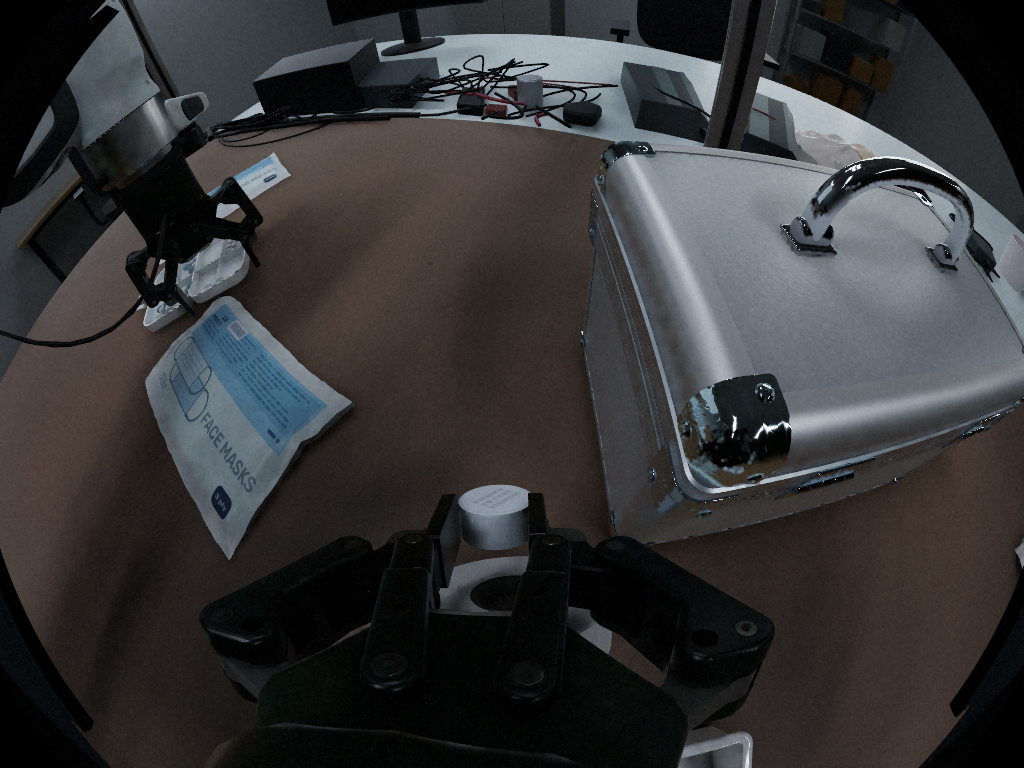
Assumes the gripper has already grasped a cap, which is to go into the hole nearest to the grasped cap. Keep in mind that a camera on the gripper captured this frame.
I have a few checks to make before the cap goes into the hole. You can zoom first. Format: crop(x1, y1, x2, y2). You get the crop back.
crop(410, 440, 600, 630)
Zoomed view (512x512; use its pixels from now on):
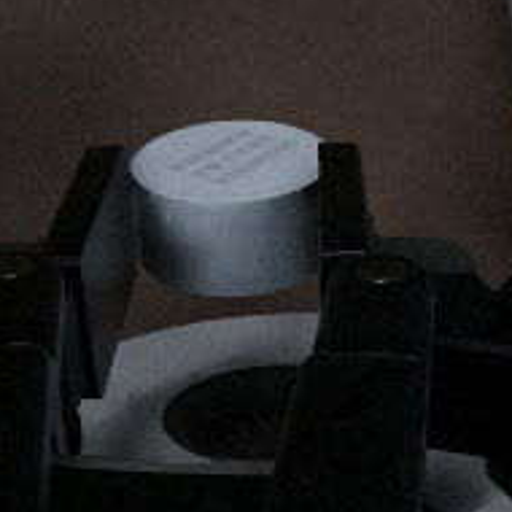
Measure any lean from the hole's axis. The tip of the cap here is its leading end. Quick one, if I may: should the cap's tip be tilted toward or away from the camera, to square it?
Toward
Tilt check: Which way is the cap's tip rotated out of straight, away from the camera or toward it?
The tip is rotated 9° away from the camera.
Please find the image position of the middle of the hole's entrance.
(275,411)
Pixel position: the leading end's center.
(237,247)
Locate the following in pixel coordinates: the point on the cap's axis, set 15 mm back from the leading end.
(231,159)
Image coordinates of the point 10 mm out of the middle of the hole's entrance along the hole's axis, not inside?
(272,357)
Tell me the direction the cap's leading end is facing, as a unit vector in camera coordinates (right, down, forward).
[0.05, 0.99, 0.13]
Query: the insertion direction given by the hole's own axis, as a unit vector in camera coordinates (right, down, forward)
[0.06, 1.00, -0.03]
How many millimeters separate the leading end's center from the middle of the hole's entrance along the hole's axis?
29 mm
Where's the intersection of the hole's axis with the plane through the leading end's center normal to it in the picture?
(264,244)
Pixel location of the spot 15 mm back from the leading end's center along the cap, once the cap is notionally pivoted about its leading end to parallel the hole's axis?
(231,154)
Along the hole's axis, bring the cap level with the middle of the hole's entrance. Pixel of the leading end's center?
(249,414)
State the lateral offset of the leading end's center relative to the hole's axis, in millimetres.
4 mm
